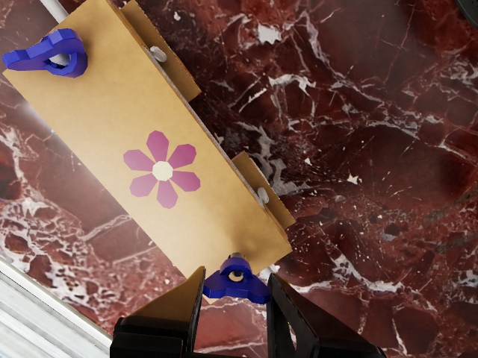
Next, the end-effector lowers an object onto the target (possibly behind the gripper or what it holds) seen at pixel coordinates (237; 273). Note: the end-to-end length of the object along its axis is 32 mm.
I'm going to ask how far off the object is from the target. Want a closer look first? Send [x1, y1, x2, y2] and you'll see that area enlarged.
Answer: [190, 240, 290, 340]
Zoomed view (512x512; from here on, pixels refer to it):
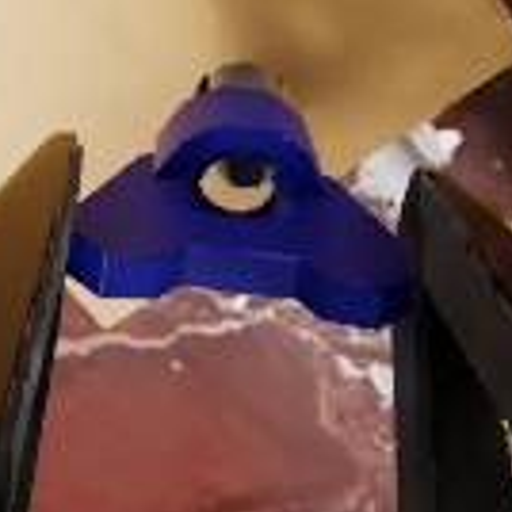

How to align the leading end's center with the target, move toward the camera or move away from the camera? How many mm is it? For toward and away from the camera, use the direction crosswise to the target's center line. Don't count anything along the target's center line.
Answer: 3 mm away

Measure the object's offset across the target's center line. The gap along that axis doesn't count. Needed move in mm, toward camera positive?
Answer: -3 mm

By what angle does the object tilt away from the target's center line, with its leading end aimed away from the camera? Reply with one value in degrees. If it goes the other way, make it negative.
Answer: 9.0

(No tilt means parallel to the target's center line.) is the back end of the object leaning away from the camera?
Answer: no

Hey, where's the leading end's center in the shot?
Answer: [234, 164]

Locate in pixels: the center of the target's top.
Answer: [246, 172]

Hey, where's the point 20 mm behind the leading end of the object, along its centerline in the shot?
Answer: [238, 239]

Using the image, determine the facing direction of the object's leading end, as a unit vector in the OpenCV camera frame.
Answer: [-0.04, -0.09, 0.99]

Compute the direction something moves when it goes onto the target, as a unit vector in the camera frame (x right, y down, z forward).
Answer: [-0.04, -0.25, 0.97]

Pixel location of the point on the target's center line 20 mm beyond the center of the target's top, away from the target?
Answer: [253, 272]

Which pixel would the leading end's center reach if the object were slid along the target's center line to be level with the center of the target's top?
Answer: [233, 155]

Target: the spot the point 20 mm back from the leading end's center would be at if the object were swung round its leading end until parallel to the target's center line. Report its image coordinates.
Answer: [239, 264]
